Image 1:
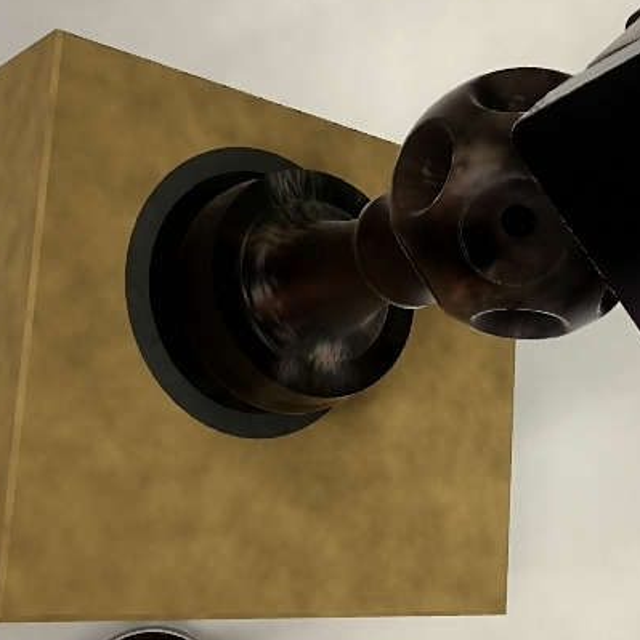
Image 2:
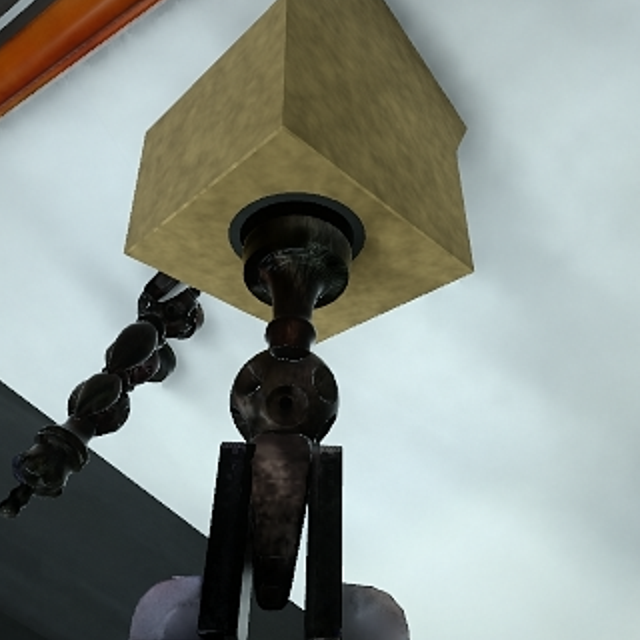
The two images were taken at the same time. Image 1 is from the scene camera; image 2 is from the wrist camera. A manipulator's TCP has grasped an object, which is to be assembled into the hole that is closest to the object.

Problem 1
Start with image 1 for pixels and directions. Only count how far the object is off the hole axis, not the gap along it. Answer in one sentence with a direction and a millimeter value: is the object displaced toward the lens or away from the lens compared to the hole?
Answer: It is displaced 1 mm away from the lens.

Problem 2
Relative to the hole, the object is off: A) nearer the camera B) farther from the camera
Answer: B

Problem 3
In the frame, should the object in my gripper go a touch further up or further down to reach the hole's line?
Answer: up

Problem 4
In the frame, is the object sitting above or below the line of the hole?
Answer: Below

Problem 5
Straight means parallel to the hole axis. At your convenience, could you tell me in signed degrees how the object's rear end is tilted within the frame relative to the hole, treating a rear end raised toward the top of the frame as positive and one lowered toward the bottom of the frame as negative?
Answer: +7°

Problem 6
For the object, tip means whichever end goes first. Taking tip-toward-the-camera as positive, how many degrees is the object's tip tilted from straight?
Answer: -5 degrees

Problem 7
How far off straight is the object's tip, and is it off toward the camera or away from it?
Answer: 5°, away from the camera

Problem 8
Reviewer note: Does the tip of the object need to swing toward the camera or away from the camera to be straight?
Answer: The tip needs to swing 5° toward the camera.
